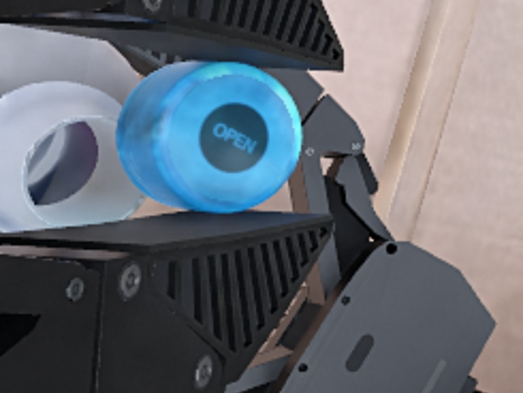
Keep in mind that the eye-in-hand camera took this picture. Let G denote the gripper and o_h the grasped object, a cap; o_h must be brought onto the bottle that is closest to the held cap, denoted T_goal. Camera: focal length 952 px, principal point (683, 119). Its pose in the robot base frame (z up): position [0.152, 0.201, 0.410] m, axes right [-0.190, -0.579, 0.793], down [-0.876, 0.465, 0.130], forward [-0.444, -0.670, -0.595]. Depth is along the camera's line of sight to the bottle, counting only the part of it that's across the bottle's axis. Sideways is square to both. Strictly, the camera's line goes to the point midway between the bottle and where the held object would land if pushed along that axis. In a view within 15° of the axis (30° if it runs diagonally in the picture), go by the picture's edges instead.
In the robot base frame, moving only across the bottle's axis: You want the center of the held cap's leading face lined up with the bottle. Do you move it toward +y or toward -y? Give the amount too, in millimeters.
+y, 19.8 mm
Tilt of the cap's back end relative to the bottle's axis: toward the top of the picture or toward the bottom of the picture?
up
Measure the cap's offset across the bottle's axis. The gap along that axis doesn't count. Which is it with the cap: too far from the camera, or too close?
Too far from the camera, 14.1 mm.
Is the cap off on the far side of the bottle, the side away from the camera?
Yes
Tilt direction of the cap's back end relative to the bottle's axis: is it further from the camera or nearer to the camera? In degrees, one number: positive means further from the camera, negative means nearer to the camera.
-3
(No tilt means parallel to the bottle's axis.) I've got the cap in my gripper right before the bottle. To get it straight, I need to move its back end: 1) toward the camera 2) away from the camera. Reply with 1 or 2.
2
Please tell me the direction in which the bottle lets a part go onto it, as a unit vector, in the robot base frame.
[0.00, 0.00, -1.00]
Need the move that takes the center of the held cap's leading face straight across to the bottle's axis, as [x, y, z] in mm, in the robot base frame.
[1.3, 19.8, 0.0]
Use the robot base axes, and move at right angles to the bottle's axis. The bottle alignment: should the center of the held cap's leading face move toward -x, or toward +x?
+x
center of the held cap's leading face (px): (194, 134)
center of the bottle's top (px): (89, 173)
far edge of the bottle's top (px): (150, 192)
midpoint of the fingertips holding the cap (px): (274, 139)
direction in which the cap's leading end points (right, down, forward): [-0.79, -0.02, 0.62]
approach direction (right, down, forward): [-0.79, -0.13, 0.59]
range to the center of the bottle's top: 22.3 cm
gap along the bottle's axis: 4.2 mm
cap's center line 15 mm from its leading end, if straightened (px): (230, 145)
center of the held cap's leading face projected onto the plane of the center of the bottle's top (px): (184, 132)
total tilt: 6°
